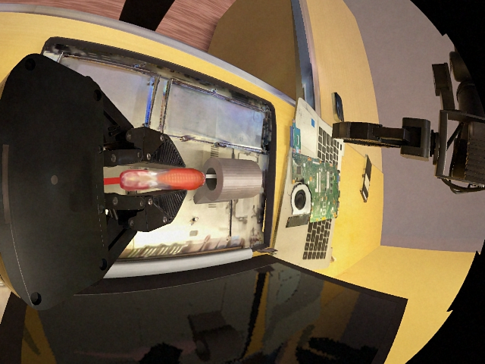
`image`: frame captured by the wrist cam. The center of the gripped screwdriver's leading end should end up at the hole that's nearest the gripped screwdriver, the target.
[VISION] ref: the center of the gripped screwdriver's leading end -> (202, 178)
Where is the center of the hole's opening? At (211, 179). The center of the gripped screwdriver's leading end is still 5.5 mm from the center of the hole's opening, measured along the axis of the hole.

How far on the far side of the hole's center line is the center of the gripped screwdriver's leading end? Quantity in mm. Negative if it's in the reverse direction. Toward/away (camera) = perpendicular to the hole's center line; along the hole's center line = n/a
+8.0
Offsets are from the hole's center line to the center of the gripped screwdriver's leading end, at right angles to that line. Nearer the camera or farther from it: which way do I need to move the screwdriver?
Nearer the camera.
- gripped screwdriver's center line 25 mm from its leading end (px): (182, 179)
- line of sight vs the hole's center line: 59°
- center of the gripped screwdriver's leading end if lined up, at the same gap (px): (206, 179)
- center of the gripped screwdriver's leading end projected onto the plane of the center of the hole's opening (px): (207, 178)
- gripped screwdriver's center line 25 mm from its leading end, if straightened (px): (182, 178)
